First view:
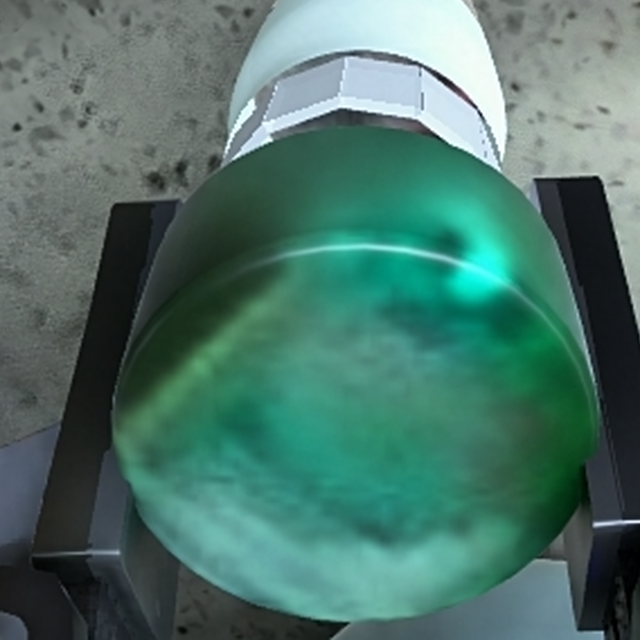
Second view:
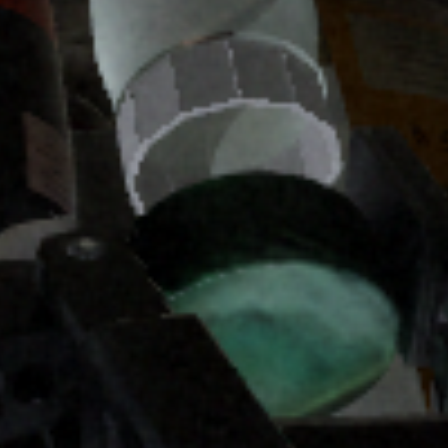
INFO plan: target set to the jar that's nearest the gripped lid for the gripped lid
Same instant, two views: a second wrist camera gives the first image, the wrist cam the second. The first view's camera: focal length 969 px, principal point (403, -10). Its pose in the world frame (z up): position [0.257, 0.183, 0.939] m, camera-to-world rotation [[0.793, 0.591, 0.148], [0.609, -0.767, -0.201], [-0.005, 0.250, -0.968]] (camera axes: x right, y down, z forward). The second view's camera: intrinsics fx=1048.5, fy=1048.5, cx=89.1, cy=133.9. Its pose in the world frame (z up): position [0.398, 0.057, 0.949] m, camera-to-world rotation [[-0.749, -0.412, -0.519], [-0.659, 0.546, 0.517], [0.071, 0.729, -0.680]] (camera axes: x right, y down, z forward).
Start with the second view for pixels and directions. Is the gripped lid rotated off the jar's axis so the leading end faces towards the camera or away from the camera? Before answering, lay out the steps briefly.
Leading end at (242, 267)
10 mm back along its center line: (253, 317)
If it were straight, that would be at (253, 322)
The difference has a component of 4.1 px towards the camera
At about 3.6 px/mm, that's 4.1 / 3.6 = 1.1 mm
Its back end leans asin(1.1 / 10) = 6° that way, so its leading end points away from the camera
=> Away
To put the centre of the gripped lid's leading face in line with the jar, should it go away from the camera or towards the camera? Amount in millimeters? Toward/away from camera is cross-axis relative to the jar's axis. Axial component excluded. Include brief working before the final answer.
The second view: leading end at (242, 267), jar at (233, 174)
The first view: leading end at (361, 310), jar at (358, 242)
Let g be the gap along the axis, d the offset away from the second view's camera, and s the offset to the right in the second view
s ≈ -1.7 mm
In the second view it looks 14.4 mm out along the axis: 0.77 g + 0.64 d = 14.4
In the first view it looks 6.5 mm out along the axis: 0.49 g - 0.8 d + 0.34 s = 6.5
Solving: g = 17.3 mm, d = 1.7 mm
=> 1.7 mm towards
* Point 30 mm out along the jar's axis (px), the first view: (340, 414)
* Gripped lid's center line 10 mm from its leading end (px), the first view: (359, 385)
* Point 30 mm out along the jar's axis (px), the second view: (267, 329)
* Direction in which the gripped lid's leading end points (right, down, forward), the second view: [-0.05, -0.65, 0.76]
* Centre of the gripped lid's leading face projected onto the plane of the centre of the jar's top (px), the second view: (224, 182)
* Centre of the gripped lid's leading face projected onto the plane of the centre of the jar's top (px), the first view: (368, 226)
